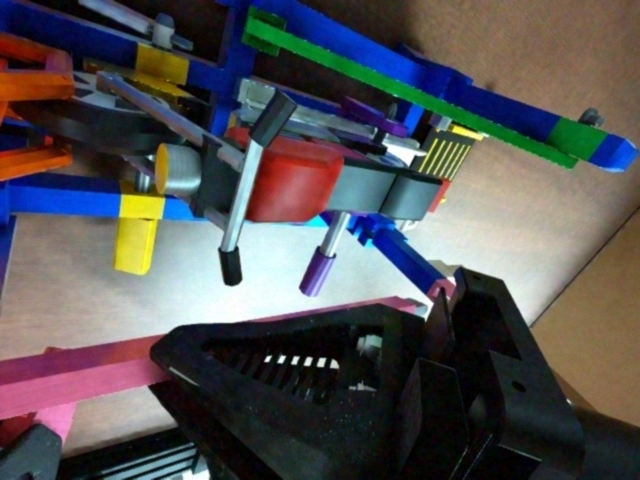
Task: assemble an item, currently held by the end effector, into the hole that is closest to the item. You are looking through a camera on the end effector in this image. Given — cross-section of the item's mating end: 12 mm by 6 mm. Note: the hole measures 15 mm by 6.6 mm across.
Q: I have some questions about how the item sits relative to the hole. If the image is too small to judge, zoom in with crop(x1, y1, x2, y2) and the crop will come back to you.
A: crop(380, 250, 480, 350)
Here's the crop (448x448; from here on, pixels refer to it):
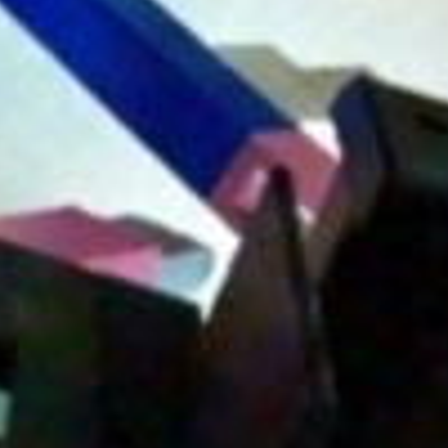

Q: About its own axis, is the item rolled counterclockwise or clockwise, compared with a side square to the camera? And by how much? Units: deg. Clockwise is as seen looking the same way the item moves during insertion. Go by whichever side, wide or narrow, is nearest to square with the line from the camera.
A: clockwise, 29.3°

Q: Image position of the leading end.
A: (184,248)

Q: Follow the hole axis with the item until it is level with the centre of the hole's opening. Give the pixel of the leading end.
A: (224,241)

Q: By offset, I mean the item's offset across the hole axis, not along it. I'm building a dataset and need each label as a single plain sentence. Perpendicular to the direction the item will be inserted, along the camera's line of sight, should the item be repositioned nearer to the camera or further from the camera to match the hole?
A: It should be repositioned nearer to the camera.

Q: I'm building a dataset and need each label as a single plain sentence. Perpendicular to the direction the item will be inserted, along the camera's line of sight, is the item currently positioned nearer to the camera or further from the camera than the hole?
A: It is positioned further from the camera.

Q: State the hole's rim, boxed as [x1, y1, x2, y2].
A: [233, 168, 359, 300]

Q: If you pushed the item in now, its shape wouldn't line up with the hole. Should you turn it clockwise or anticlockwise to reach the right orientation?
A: Turn it clockwise.

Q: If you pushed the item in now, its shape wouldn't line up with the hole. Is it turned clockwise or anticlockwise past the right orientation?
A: It's turned anticlockwise past it.

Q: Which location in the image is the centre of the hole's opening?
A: (294,233)

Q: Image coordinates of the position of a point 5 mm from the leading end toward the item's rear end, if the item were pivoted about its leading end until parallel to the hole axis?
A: (159,252)

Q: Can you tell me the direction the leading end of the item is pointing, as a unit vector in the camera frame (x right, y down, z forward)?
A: [0.83, -0.02, 0.56]
